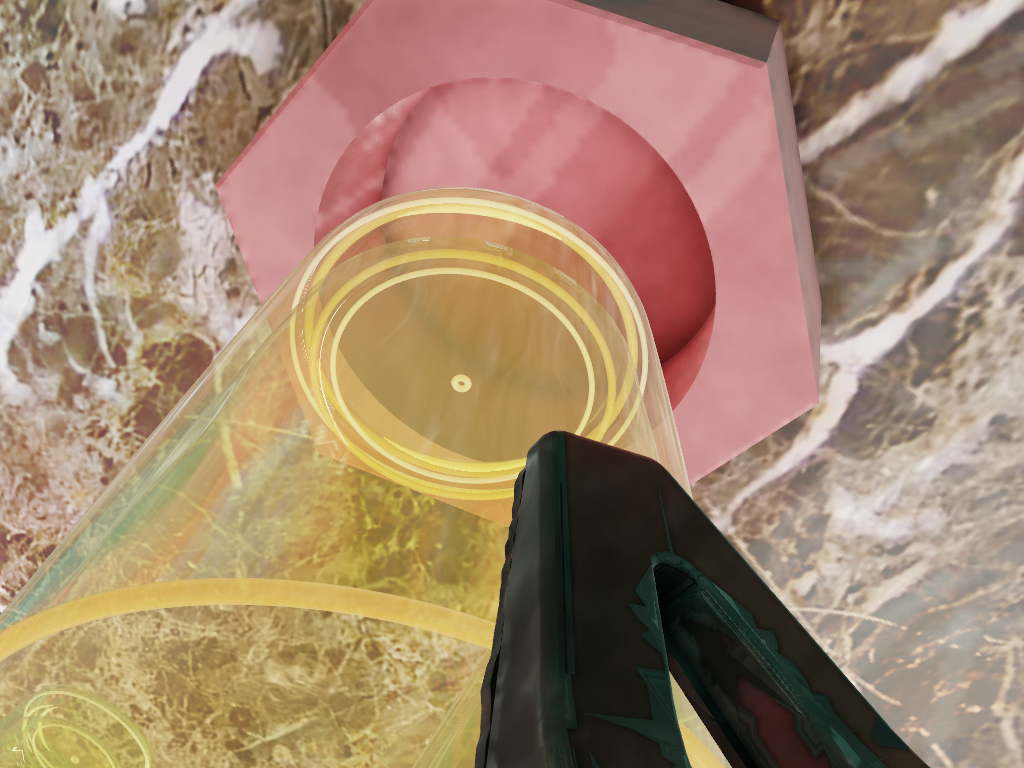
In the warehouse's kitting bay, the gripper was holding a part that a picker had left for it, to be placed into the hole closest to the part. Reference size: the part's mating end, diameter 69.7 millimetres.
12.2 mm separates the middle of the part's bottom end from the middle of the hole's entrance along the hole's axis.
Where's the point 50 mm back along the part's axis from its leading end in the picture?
(417, 565)

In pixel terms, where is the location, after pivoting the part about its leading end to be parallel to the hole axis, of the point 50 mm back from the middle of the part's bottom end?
(348, 512)

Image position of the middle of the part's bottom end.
(469, 347)

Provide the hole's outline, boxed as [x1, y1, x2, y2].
[314, 78, 714, 468]

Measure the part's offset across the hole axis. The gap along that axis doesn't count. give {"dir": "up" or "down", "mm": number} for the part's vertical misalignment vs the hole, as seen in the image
{"dir": "down", "mm": 5.8}

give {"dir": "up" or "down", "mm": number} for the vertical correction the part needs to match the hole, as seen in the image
{"dir": "up", "mm": 5.8}

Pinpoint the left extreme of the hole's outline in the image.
(314, 270)

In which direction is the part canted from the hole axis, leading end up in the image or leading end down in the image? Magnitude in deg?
Up, 9°

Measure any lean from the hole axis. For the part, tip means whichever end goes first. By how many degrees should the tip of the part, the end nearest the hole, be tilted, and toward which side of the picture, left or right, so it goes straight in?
10° to the right

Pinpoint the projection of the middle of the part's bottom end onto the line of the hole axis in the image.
(484, 318)

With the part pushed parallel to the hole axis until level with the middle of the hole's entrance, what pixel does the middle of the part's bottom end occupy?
(490, 319)

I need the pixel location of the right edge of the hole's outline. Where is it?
(714, 314)

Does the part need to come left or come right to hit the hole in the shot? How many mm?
Right, 2.6 mm

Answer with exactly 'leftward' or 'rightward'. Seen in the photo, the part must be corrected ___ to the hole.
rightward

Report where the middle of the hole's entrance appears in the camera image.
(504, 291)

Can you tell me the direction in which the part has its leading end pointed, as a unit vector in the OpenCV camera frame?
[0.10, -0.60, 0.80]
